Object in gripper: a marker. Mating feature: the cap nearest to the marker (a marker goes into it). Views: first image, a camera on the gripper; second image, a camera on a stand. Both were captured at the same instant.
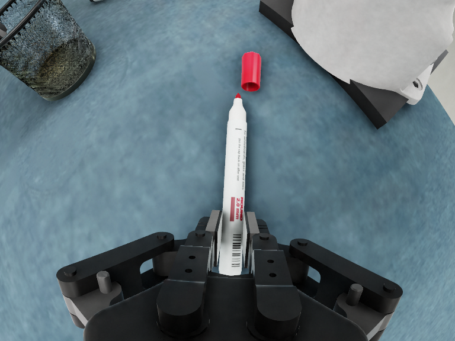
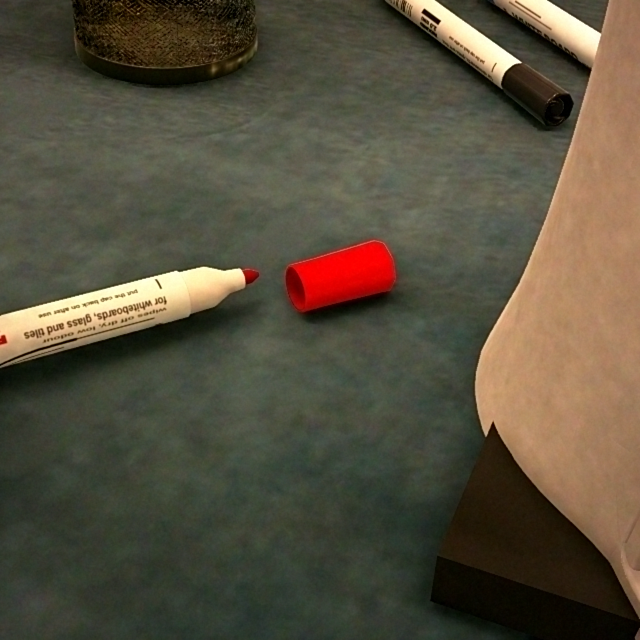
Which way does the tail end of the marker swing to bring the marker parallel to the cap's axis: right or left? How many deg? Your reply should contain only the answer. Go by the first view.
1.4 deg left
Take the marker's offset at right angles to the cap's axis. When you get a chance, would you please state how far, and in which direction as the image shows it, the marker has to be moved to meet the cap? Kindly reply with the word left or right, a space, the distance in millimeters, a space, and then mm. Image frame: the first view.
right 9.5 mm
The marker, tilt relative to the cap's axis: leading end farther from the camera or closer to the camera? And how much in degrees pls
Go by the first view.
1.0 deg farther
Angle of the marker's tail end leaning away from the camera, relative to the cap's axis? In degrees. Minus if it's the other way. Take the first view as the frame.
-1.0
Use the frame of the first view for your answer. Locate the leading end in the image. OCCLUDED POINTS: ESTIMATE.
[238, 93]
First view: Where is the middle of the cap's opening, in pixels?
[250, 86]
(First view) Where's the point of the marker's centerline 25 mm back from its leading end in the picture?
[237, 121]
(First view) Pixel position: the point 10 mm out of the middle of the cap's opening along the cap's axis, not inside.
[250, 97]
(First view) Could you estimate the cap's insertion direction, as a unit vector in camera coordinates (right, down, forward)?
[0.07, -0.98, 0.21]
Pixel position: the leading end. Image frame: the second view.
[258, 274]
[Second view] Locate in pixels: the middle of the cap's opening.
[295, 288]
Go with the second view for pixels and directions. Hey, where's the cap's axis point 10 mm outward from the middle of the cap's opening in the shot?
[266, 296]
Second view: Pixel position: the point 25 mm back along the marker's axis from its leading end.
[185, 293]
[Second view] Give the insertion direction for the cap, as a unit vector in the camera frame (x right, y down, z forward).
[0.89, -0.25, 0.38]
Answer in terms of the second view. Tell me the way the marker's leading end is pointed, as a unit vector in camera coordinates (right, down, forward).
[0.88, -0.25, 0.41]
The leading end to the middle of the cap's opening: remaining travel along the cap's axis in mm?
8.5 mm
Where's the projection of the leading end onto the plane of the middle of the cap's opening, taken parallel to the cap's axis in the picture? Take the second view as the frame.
[282, 267]
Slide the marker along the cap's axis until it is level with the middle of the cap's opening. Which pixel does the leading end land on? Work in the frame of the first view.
[238, 84]
